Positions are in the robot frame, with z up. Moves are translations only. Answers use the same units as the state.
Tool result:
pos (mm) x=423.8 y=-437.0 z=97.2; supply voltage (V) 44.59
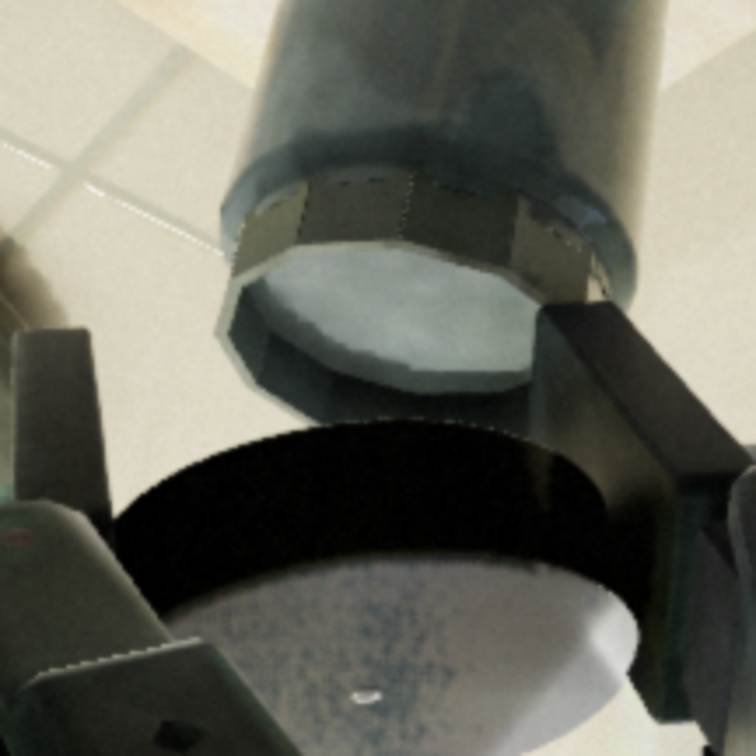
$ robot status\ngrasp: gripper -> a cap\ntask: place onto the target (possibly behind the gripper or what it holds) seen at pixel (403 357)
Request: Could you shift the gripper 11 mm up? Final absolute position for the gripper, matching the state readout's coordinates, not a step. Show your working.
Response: Now at x=423.8 y=-437.0 z=97.2
Move by x=0.0 y=0.0 z=11.0
x: 423.8 + 0.0 = 423.8
y: -437.0 + 0.0 = -437.0
z: 97.2 + 11.0 = 108.2
Final answer: x=423.8 y=-437.0 z=108.2
